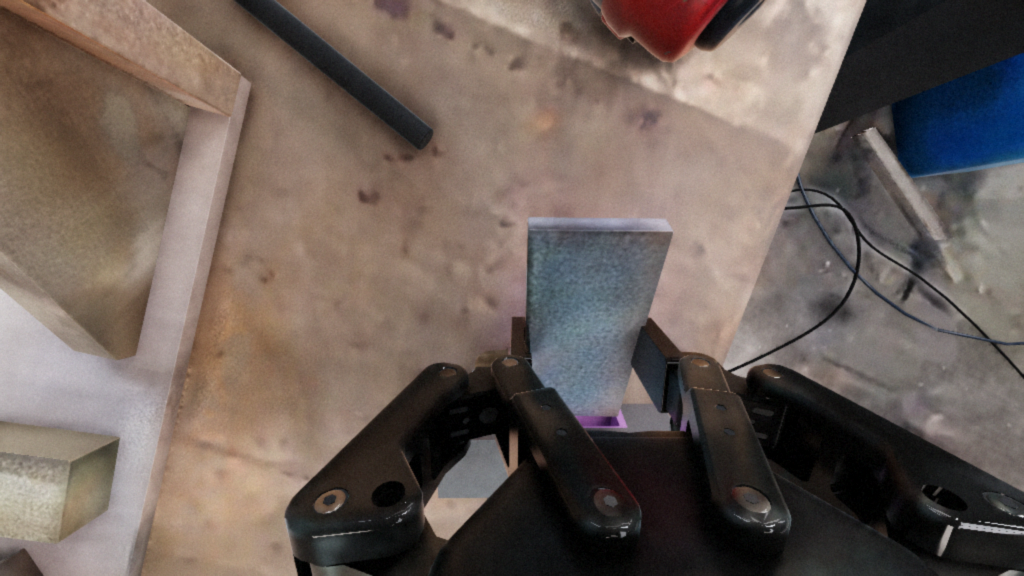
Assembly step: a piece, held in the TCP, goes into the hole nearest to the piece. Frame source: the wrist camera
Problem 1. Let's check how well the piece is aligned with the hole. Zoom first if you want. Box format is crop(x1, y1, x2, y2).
crop(410, 100, 810, 500)
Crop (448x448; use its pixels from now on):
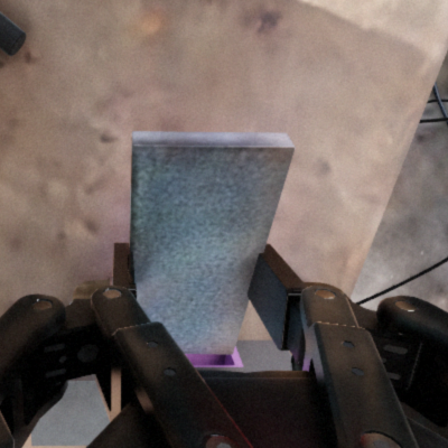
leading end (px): (179, 346)
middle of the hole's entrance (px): (178, 356)
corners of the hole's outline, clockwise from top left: (122, 347), (228, 347), (235, 365), (124, 365)
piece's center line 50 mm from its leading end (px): (191, 272)
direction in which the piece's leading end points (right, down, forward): [0.00, 0.76, 0.65]
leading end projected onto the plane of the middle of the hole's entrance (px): (177, 356)

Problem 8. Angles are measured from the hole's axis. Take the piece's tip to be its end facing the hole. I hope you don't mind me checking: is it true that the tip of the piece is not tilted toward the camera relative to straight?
Yes

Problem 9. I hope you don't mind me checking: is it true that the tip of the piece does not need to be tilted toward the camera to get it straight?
No

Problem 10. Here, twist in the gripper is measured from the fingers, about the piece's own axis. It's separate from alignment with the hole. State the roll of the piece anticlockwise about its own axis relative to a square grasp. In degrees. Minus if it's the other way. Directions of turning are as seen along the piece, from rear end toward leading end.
0

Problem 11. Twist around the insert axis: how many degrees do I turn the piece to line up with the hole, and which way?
2°, counterclockwise

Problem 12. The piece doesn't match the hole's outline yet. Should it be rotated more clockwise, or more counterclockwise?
It should be rotated more counterclockwise.
